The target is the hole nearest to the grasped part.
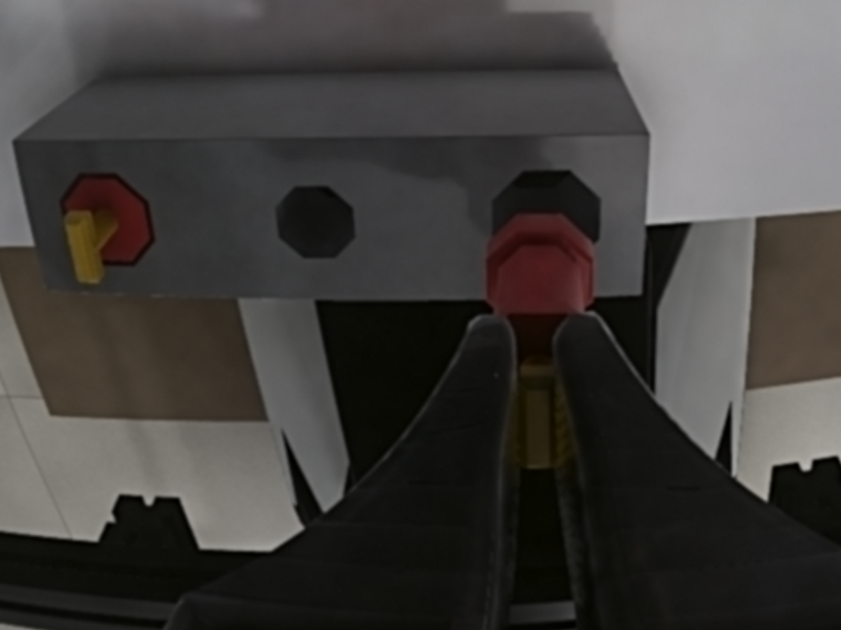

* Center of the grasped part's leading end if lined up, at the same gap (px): (550,250)
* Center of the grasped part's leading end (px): (539,259)
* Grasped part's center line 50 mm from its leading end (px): (538,409)
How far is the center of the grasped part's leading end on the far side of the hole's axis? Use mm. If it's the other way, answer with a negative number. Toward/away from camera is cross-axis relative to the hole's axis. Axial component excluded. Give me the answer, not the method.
+2
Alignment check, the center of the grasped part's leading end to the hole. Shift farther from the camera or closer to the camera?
Closer
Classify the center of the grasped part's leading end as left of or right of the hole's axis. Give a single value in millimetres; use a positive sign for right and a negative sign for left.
-2
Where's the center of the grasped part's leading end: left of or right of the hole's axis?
Left
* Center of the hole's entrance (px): (546,220)
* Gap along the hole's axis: 13 mm
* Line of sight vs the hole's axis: 26°
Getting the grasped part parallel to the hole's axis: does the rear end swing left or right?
Right
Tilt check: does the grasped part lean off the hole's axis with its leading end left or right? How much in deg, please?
Right, 3°
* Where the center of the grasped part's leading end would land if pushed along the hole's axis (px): (536,229)
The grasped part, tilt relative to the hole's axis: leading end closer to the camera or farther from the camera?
Farther
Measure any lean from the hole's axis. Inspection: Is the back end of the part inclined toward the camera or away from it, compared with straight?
The back end is inclined 5° toward the camera.
